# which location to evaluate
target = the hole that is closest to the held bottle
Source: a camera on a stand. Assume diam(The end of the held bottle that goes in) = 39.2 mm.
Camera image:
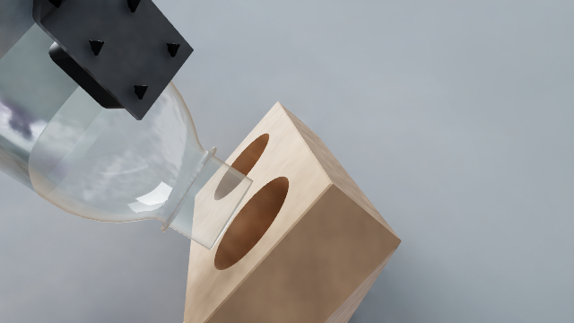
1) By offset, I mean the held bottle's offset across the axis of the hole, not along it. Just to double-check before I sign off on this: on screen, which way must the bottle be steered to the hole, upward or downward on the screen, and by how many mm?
Upward, 2.5 mm
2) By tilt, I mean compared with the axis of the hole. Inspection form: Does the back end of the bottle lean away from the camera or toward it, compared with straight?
The back end leans 13.2° away from the camera.
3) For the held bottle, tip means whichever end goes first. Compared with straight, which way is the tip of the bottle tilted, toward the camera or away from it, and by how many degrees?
Toward the camera, 13.2°
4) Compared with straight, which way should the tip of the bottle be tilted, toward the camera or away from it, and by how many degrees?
Away from the camera, 13.2°
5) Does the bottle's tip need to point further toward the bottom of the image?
Yes
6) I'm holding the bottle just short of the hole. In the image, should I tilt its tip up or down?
Down
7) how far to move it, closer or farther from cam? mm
closer, 7.2 mm
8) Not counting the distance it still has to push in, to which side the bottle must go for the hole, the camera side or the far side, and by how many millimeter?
To the camera side, 7.2 mm.
